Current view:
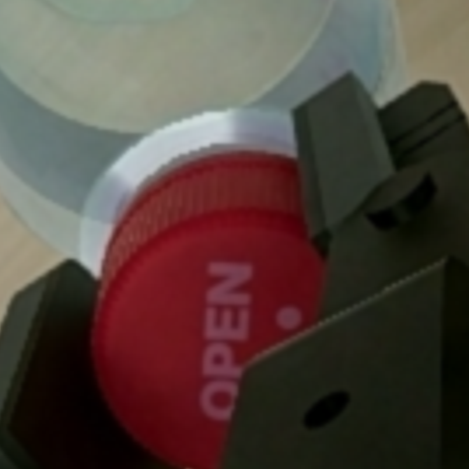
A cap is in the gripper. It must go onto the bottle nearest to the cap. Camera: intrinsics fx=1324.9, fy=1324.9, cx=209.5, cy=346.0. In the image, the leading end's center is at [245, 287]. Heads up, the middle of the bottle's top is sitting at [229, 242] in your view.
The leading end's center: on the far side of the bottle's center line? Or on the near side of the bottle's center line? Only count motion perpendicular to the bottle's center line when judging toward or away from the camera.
near side
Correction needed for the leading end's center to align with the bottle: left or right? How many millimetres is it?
left, 0.4 mm
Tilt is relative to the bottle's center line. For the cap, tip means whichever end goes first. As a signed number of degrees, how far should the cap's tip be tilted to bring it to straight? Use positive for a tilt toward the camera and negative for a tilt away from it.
+14°
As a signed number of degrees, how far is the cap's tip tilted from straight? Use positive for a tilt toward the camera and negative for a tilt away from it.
-14°
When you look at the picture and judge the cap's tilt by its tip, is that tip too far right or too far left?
The tip is too far right.
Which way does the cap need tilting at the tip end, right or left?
Left
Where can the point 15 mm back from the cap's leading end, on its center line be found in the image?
[245, 357]
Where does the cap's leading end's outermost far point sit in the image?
[274, 409]
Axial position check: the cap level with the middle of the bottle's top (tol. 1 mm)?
no
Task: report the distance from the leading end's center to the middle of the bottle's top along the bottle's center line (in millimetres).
10.1 mm
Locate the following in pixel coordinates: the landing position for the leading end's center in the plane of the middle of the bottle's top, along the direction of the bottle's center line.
[229, 230]
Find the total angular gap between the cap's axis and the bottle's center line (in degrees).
15°
